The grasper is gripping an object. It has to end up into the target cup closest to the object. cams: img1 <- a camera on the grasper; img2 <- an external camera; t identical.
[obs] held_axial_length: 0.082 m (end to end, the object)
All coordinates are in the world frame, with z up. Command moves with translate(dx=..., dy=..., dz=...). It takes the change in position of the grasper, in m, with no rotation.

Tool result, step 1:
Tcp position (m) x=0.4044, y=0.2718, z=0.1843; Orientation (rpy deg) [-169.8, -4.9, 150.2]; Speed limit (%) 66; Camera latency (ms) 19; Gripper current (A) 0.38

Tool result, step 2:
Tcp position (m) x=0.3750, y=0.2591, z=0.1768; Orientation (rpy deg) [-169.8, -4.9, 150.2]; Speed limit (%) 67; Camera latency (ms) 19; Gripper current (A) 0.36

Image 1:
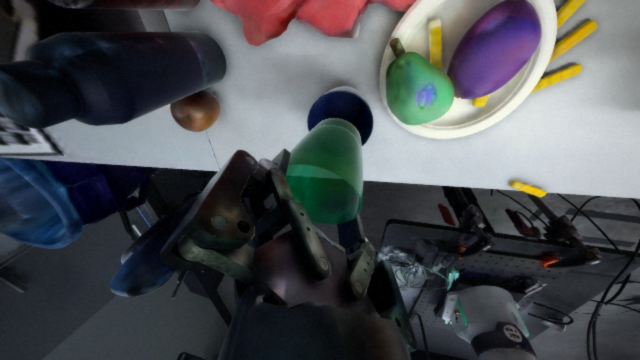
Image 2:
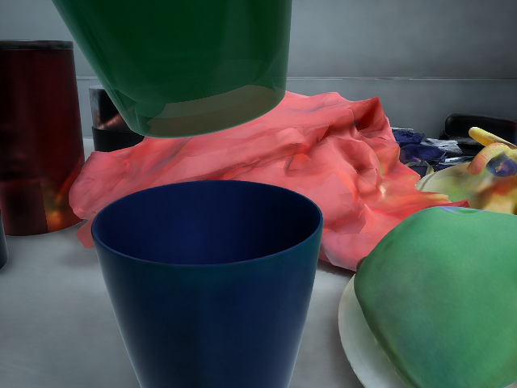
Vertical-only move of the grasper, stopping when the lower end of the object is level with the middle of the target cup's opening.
translate(dx=0.0000, dy=0.0000, dz=-0.0370)
